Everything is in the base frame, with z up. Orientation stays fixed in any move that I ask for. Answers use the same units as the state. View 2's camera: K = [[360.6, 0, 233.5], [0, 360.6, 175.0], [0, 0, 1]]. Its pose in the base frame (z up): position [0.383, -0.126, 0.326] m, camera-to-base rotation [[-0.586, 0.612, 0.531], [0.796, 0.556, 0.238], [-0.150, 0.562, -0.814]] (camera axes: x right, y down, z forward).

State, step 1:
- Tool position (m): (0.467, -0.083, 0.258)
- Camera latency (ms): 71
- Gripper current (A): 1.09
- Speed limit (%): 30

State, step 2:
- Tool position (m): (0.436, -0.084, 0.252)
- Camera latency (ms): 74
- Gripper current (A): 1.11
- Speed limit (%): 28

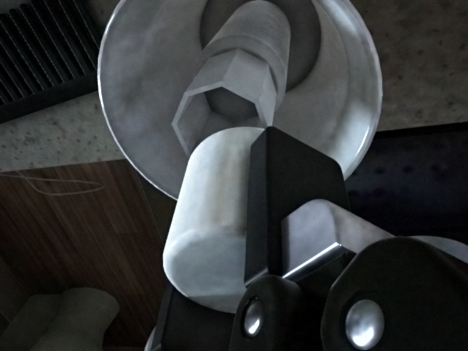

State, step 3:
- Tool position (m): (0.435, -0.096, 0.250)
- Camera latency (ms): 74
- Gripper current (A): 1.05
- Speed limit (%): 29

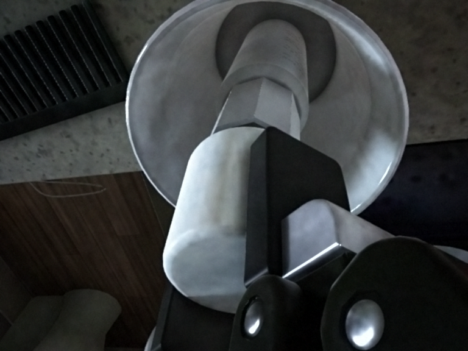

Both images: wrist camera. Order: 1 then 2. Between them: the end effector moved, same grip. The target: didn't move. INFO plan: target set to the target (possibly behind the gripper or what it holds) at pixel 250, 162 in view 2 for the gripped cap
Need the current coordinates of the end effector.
(0.435, -0.096, 0.250)
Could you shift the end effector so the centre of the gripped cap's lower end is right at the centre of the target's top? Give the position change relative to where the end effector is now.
(-0.001, -0.001, -0.005)
